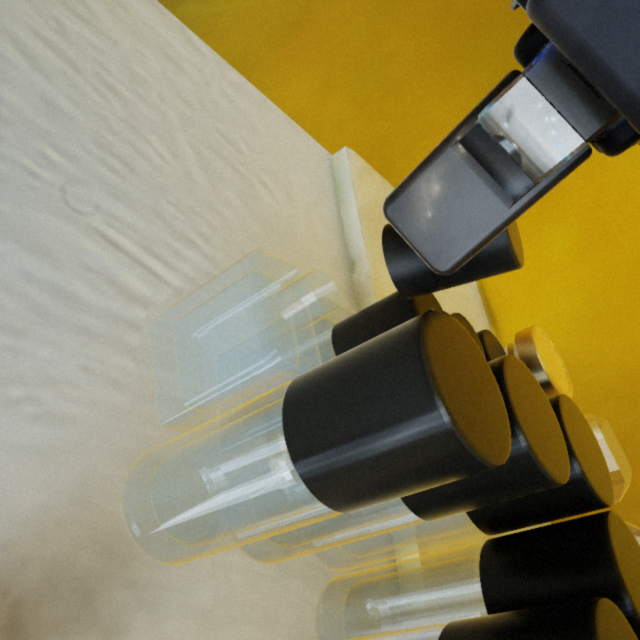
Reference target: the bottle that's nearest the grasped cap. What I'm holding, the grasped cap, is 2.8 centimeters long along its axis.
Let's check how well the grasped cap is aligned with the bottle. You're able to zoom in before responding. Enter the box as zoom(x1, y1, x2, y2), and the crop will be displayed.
zoom(220, 120, 500, 400)
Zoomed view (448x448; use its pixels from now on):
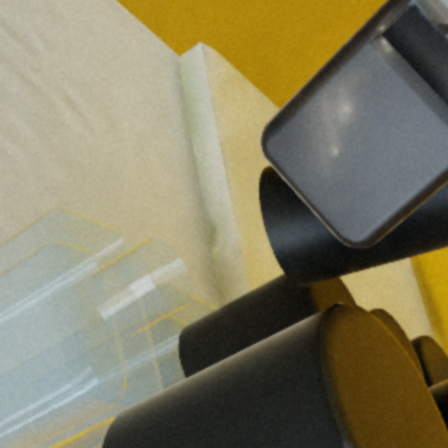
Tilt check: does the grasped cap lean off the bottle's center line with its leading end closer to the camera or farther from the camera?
Closer
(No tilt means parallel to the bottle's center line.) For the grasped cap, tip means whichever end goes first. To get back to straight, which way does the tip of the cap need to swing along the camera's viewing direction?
Away from the camera
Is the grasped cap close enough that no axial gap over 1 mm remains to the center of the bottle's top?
No
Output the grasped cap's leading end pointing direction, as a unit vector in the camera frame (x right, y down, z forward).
[-0.85, 0.24, 0.47]
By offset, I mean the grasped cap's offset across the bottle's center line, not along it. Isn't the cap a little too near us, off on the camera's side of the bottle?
No
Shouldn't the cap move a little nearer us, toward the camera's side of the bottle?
Yes
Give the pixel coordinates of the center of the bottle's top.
(168, 271)
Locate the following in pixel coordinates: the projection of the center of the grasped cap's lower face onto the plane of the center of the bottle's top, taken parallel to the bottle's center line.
(185, 283)
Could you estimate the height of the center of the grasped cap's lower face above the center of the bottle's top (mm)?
20 mm
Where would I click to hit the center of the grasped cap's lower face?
(286, 226)
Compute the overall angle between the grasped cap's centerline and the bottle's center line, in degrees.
12.0 deg
